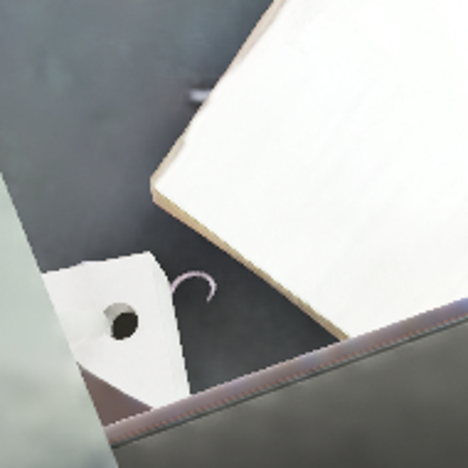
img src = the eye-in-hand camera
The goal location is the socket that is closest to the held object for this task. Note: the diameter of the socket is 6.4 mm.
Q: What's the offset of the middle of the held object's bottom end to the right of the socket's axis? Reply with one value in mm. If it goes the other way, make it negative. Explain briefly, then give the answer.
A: Leading end at [93, 324], socket at [119, 320]
Gap along the axis ≈ 0.3 mm
Pushed straight in, it lands at [93, 324]
Its miss has a component of 26.2 px to the left
Scale that way ≈ 5.96 px/mm
Offset = 26.2 / 5.96 = 4.4 mm
Answer: -4.4
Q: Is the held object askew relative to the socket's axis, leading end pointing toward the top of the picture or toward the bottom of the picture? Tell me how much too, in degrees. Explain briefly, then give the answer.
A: Leading end at [93, 324]
50 mm back along its center line: [68, 330]
If it were straight, that would be at [57, 295]
The difference has a component of 34.9 px toward the bottom of the picture
At about 6.83 px/mm, that's 34.9 / 6.83 = 5.1 mm
Its rear end leans asin(5.1 / 50) = 6° that way, so its leading end points toward the top of the picture
Answer: 6 degrees up
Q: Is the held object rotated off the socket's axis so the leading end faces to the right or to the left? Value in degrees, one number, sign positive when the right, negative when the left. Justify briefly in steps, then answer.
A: Leading end at [93, 324]
50 mm back along its center line: [68, 330]
If it were straight, that would be at [57, 295]
The difference has a component of 10.7 px to the right
At about 6.86 px/mm, that's 10.7 / 6.86 = 1.6 mm
Its rear end leans asin(1.6 / 50) = 2° that way, so its leading end points to the left
Answer: -2
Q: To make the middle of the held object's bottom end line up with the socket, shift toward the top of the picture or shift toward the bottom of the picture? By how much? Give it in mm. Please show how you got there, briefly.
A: Leading end at [93, 324], socket at [119, 320]
Gap along the axis ≈ 0.3 mm
Pushed straight in, it lands at [93, 324]
Its miss has a component of 3.1 px toward the bottom of the picture
Scale that way ≈ 5.9 px/mm
Offset = 3.1 / 5.9 = 0.5 mm
Answer: 0.5 mm up
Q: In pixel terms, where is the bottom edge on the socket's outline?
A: [120, 339]
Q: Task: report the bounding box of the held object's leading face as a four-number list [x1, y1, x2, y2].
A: [78, 309, 108, 339]
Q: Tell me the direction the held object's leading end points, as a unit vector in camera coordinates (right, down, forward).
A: [0.21, -0.02, 0.98]
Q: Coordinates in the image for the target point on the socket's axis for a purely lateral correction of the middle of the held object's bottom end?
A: [119, 320]
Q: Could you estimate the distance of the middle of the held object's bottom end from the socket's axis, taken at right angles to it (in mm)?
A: 4.4
